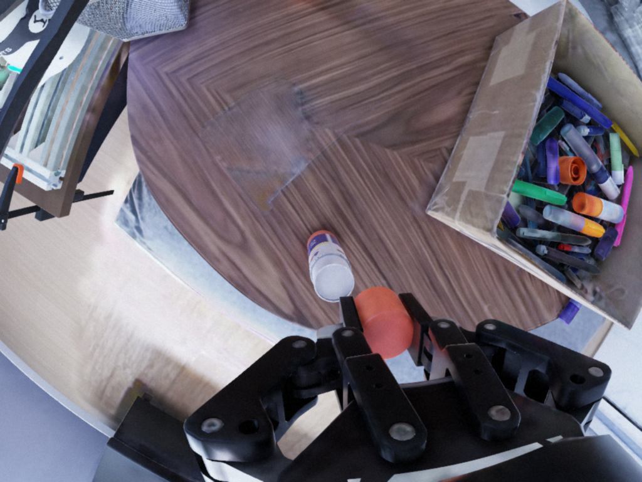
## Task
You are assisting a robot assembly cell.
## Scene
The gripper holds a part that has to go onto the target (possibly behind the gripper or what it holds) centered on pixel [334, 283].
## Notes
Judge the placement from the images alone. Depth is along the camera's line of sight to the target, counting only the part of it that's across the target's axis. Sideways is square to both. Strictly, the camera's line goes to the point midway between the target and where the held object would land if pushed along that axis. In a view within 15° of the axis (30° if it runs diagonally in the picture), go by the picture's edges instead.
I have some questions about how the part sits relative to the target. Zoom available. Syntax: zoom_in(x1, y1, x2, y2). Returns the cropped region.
zoom_in(280, 230, 450, 400)
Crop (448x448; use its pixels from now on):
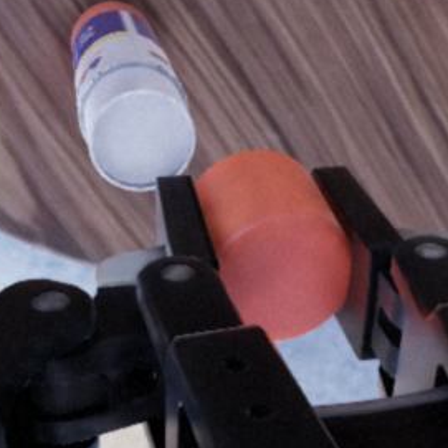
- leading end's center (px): [251, 211]
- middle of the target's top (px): [142, 141]
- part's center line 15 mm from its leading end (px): [268, 251]
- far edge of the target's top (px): [162, 187]
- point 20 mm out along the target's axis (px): [152, 175]
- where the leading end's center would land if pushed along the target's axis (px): [224, 160]
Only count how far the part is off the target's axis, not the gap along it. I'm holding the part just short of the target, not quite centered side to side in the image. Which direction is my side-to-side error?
Rightward.
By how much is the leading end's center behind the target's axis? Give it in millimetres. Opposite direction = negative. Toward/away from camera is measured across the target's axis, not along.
11.8
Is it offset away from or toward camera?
Away
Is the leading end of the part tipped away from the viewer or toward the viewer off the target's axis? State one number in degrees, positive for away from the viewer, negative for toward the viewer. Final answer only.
-4
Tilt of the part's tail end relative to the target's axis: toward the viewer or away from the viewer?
away
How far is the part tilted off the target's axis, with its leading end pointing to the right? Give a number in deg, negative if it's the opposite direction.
2
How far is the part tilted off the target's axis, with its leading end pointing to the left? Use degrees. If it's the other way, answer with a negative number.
-2
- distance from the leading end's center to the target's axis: 19.3 mm
